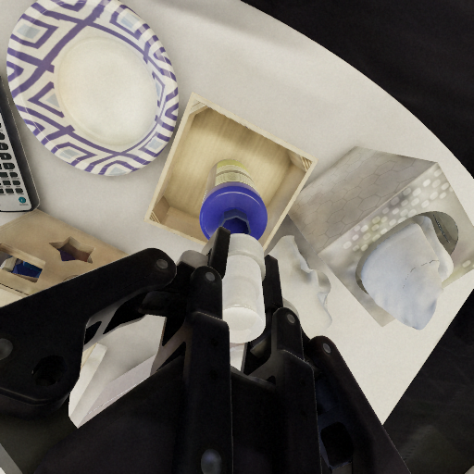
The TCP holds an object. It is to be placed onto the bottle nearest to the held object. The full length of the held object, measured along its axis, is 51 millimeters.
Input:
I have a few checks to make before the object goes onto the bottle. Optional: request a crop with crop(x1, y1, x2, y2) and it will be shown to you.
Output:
crop(180, 170, 340, 330)
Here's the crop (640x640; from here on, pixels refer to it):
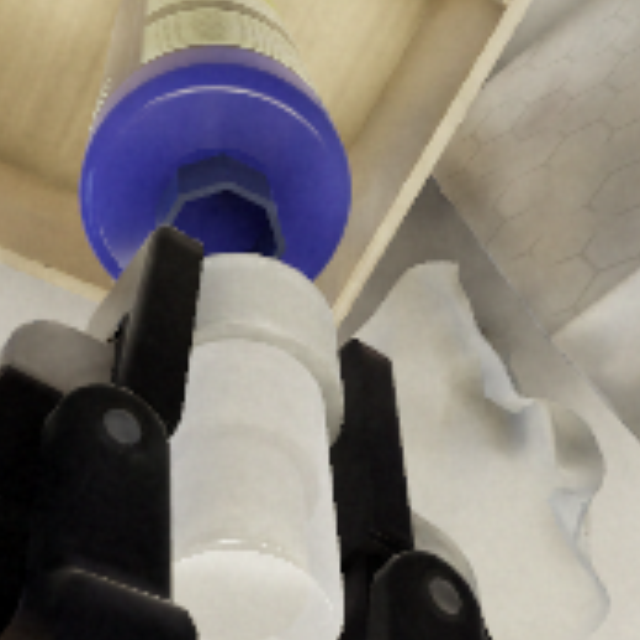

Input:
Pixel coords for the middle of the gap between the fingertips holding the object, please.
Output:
(240, 333)

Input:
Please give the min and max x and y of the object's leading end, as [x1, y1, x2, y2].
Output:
[137, 252, 335, 420]

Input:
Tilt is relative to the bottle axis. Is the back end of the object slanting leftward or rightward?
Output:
It slants leftward.

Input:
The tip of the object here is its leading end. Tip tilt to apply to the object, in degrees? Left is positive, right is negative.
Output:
+4°

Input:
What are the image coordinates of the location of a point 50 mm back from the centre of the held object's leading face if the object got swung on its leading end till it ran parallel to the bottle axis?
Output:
(267, 584)

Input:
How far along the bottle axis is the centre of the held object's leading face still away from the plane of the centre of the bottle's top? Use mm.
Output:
33.9 mm

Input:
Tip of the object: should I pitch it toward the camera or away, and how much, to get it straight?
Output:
Away, 4°

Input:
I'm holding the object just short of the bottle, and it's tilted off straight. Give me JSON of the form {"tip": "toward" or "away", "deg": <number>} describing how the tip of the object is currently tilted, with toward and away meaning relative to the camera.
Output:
{"tip": "toward", "deg": 4}

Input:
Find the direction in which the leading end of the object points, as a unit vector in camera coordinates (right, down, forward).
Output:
[0.01, -0.48, 0.88]

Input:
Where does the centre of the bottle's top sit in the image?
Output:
(221, 243)

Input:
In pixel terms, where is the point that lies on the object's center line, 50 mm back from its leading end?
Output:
(233, 615)

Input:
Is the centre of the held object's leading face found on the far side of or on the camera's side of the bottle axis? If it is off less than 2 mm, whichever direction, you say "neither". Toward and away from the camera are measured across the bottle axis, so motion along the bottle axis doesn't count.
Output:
neither
